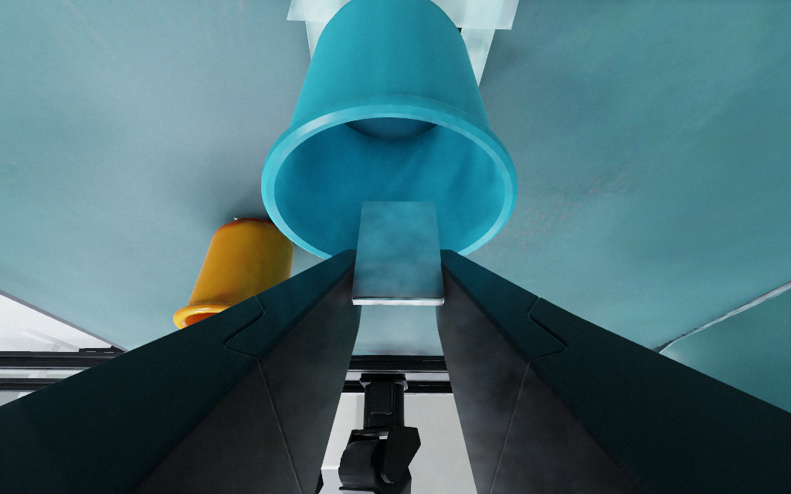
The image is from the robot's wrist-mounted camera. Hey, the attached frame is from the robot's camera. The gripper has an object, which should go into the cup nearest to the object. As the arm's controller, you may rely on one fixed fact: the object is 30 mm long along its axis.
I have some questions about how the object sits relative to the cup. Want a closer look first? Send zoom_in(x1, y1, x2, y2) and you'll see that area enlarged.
zoom_in(60, 0, 550, 490)
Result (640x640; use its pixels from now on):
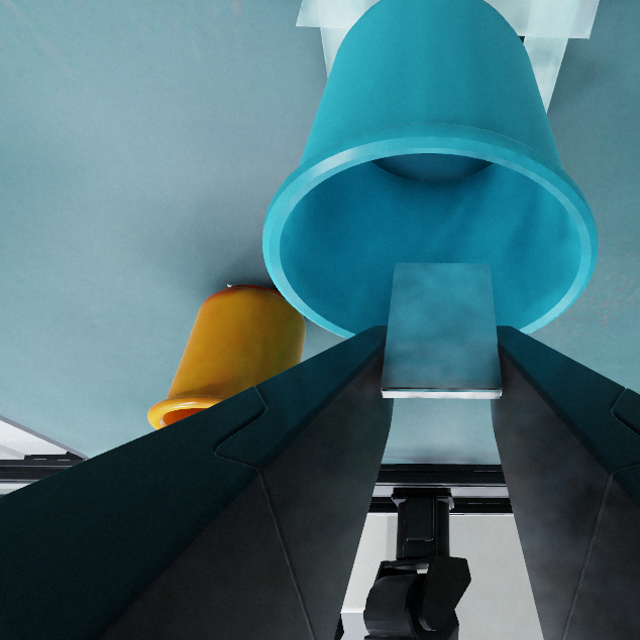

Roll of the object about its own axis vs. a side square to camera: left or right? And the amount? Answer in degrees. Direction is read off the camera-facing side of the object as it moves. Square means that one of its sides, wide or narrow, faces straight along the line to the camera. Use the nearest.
0°

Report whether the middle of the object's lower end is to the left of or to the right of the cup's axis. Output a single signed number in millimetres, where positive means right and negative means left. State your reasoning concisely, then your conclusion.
Leading end at [441, 310], cup at [430, 279]
Gap along the axis ≈ 3.9 mm
Pushed straight in, it lands at [441, 295]
Its miss has a component of 11.0 px right
Scale that way ≈ 4.61 px/mm
Offset = 11.0 / 4.61 = 2.4 mm
=> 2.4

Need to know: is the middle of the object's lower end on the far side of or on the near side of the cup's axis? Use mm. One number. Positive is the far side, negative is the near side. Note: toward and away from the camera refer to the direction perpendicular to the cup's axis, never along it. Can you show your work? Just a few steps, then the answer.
Leading end at [441, 310], cup at [430, 279]
Gap along the axis ≈ 3.9 mm
Pushed straight in, it lands at [441, 295]
Its miss has a component of 16.1 px to the far side
Scale that way ≈ 2.76 px/mm
Offset = 16.1 / 2.76 = 5.8 mm
=> 5.8

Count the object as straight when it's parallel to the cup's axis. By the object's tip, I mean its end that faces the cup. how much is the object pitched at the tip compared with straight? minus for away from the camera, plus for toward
-11°

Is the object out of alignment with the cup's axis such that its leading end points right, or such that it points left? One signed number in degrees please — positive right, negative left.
1
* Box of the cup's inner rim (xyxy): [276, 156, 583, 350]
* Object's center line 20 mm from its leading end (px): [441, 385]
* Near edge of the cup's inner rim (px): [429, 153]
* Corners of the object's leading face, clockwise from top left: [395, 261], [489, 262], [480, 350], [403, 349]
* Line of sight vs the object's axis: 45°
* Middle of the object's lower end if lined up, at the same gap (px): [430, 294]
